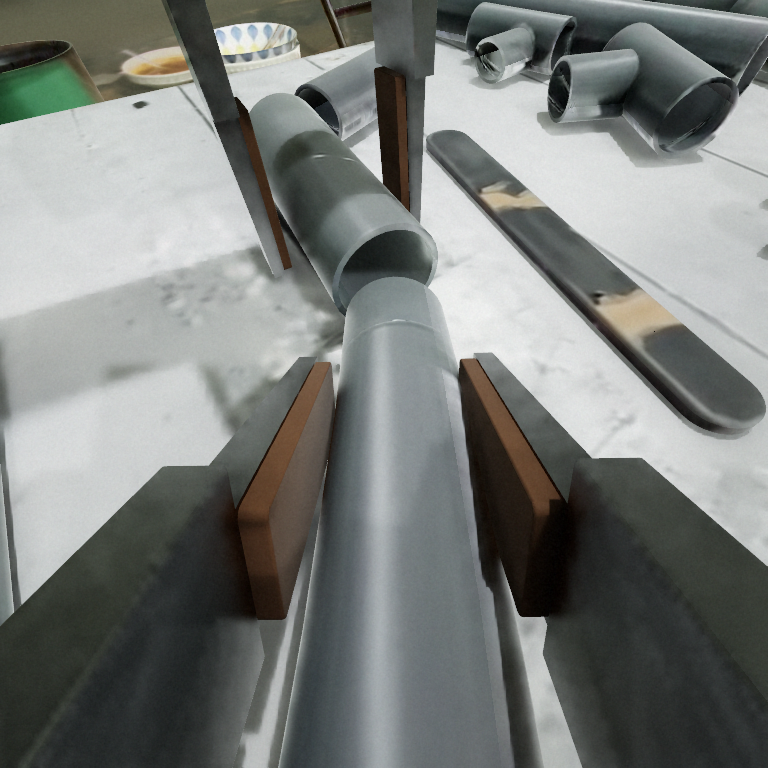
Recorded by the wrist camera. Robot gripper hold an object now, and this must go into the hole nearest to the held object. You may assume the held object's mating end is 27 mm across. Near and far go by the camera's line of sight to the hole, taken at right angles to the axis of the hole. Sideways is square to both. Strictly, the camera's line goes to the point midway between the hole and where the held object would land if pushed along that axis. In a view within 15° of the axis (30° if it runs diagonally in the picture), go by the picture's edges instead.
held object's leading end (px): [394, 322]
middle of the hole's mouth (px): [386, 277]
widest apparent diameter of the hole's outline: 105 px
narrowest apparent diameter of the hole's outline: 74 px
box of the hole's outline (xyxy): [338, 228, 431, 317]
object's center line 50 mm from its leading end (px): [397, 468]
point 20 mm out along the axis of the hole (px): [419, 323]
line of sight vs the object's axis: 31°
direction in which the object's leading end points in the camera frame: [0.01, -0.63, 0.77]
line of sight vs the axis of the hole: 45°
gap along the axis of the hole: 13 mm
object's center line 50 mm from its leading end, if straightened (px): [500, 480]
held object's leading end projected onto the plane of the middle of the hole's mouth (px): [374, 292]
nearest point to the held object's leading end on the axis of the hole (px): [407, 307]

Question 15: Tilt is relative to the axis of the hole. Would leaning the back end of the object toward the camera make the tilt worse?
Yes

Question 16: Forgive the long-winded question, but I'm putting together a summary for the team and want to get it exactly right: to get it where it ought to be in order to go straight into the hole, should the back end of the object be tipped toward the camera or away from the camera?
Away

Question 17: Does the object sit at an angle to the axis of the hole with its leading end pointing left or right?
right

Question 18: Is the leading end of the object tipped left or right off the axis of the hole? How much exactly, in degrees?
right, 15°

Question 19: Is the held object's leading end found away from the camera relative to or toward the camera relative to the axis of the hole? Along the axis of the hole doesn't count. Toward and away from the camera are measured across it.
away
